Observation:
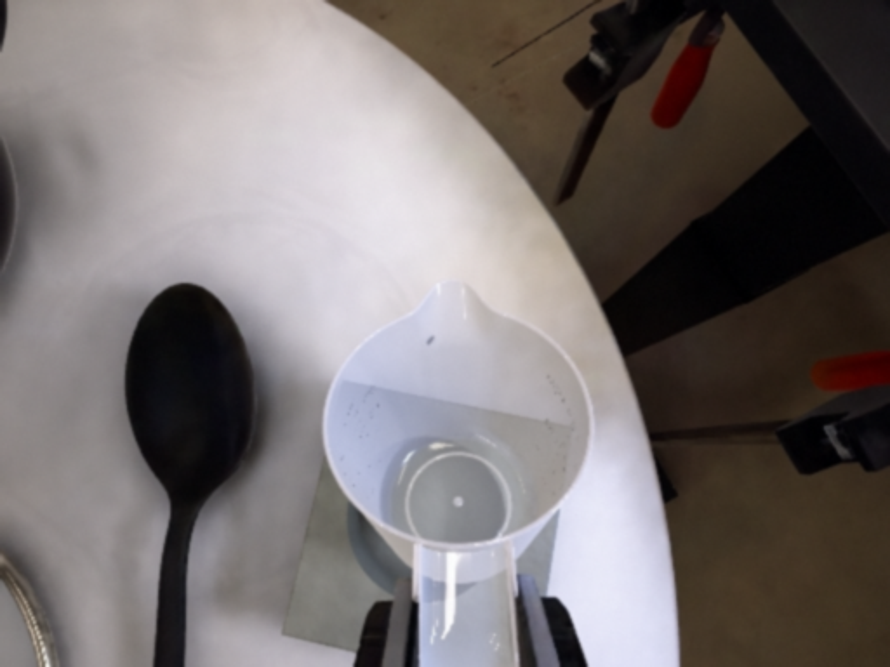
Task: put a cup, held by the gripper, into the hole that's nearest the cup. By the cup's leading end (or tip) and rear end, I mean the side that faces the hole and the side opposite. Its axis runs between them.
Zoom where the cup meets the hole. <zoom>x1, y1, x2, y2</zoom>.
<zoom>200, 207, 660, 667</zoom>
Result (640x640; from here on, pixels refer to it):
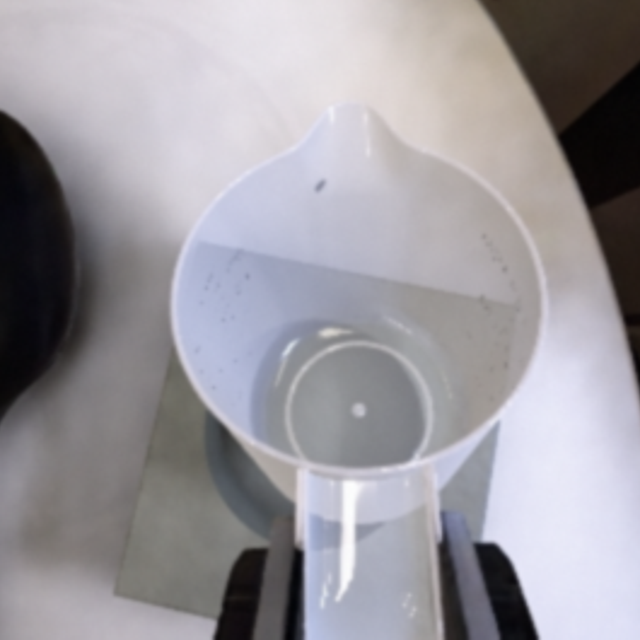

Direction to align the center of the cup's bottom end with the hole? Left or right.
Left

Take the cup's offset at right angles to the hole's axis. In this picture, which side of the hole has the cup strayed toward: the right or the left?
It has strayed toward the right.

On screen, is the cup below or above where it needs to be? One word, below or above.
above

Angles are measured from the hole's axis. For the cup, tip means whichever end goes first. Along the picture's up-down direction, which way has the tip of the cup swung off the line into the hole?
Downward

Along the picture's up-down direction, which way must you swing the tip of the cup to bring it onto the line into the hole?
Upward

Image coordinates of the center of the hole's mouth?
(313, 430)

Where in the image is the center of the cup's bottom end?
(358, 411)

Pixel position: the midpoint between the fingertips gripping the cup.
(369, 554)

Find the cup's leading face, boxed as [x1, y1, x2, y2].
[261, 321, 457, 517]

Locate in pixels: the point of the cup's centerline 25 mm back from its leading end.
(358, 381)

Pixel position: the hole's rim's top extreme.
(314, 317)

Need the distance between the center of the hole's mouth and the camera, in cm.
25.3 cm

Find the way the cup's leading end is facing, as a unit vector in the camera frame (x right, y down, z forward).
[0.02, 0.61, 0.79]

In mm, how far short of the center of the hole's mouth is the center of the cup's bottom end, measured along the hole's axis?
Unclear from nearly end-on: about 9 to 35 mm. A side view would settle it.

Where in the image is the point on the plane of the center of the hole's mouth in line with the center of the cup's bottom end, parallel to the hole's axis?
(359, 404)

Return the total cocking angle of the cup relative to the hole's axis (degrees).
26
